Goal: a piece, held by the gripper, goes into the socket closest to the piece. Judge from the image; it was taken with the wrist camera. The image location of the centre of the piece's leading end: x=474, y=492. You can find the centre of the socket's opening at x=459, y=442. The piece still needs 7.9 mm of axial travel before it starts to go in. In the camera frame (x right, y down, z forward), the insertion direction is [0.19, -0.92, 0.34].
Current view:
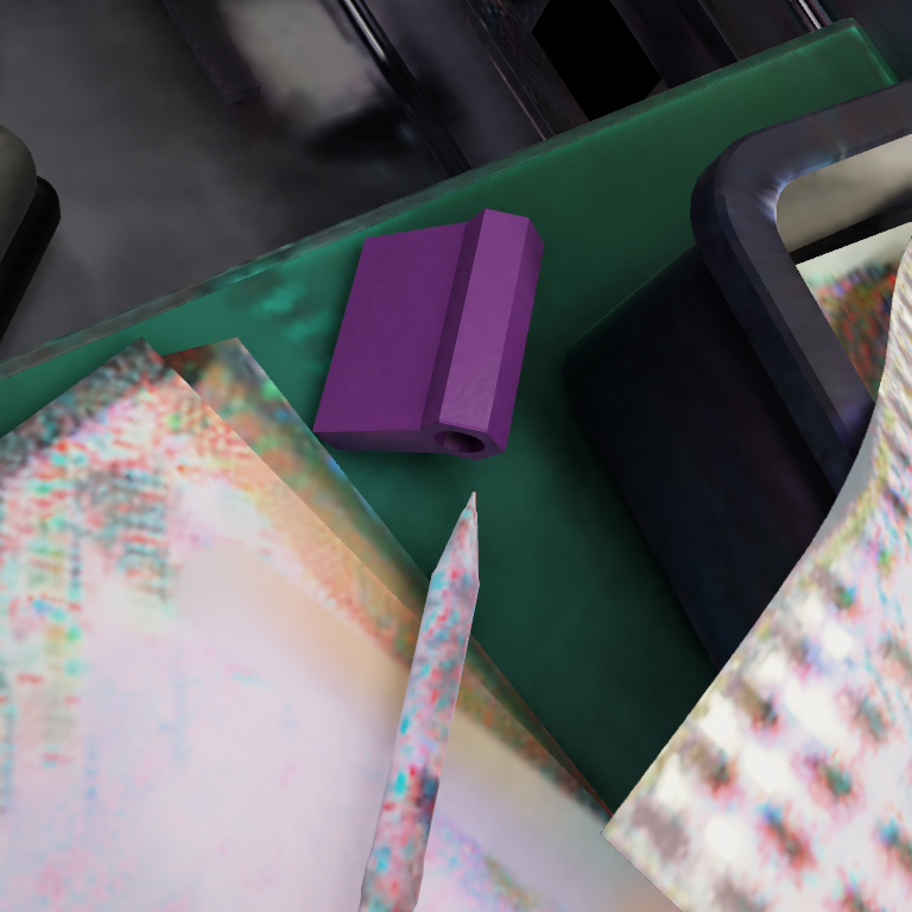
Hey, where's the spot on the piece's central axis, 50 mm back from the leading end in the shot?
x=413, y=786

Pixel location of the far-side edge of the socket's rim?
x=457, y=451

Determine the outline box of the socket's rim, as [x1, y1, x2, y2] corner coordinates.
[433, 431, 485, 452]

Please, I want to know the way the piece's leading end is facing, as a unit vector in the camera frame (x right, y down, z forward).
[0.20, -0.92, 0.33]

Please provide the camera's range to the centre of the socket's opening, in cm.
15.2 cm

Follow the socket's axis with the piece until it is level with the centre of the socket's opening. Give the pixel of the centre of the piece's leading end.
x=482, y=452

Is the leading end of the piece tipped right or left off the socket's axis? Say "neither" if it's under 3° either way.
neither

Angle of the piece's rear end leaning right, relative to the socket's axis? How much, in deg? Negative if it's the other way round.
-0.4

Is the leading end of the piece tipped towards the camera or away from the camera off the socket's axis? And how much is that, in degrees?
Towards, 0.7°

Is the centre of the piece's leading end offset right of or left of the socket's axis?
Right

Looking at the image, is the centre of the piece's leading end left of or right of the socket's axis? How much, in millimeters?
Right, 4 mm
